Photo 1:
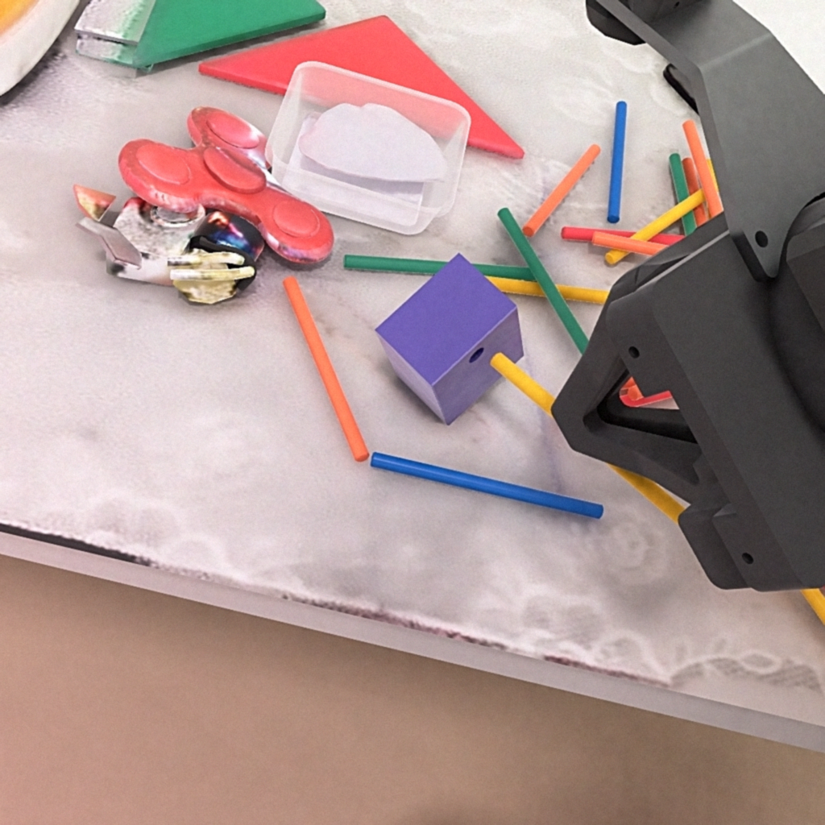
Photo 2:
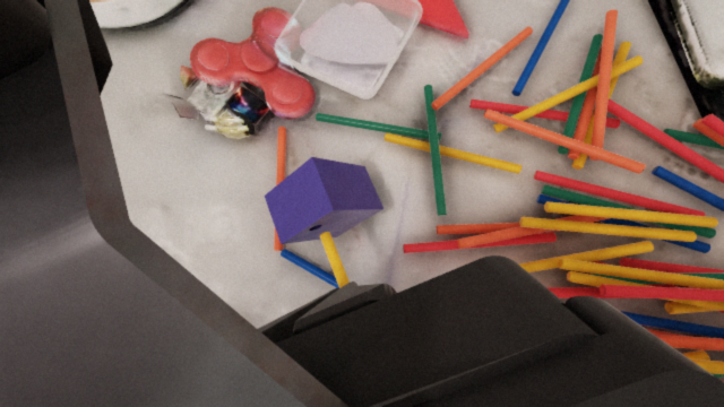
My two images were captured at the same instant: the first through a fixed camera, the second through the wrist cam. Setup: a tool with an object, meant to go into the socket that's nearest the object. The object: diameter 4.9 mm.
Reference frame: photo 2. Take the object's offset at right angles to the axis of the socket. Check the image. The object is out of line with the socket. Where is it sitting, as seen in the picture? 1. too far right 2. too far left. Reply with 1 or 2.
1
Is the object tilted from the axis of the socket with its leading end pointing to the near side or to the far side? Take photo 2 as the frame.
far side
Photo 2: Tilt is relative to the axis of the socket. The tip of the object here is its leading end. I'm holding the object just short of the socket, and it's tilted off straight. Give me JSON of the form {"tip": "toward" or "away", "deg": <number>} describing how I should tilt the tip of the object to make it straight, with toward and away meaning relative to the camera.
{"tip": "toward", "deg": 4}
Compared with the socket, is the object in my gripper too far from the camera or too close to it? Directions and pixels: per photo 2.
It's too close to the camera.
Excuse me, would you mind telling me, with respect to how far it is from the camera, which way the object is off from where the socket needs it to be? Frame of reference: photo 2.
Too near the camera
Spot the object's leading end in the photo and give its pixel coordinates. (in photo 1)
(495, 358)
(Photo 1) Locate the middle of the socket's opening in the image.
(476, 355)
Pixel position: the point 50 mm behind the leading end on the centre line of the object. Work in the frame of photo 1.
(622, 466)
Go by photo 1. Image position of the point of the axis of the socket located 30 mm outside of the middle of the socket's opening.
(547, 423)
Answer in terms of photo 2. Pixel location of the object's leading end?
(324, 233)
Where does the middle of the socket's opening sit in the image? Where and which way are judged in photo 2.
(315, 227)
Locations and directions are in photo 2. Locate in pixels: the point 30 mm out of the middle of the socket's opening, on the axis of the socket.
(339, 291)
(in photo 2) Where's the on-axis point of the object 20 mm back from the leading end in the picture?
(341, 275)
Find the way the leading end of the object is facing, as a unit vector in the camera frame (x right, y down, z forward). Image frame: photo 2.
[-0.38, -0.86, 0.33]
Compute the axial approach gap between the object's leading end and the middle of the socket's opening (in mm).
4.5 mm
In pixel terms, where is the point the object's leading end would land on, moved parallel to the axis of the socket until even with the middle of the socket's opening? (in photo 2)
(320, 224)
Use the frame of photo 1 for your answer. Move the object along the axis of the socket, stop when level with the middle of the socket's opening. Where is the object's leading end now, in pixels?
(484, 348)
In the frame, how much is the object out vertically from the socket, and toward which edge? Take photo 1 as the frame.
3.2 mm, toward the top edge
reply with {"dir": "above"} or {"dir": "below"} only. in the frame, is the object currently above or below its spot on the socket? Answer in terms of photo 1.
{"dir": "above"}
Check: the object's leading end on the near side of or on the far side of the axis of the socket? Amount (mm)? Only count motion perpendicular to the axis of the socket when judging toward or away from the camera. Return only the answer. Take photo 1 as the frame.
far side, 0.9 mm
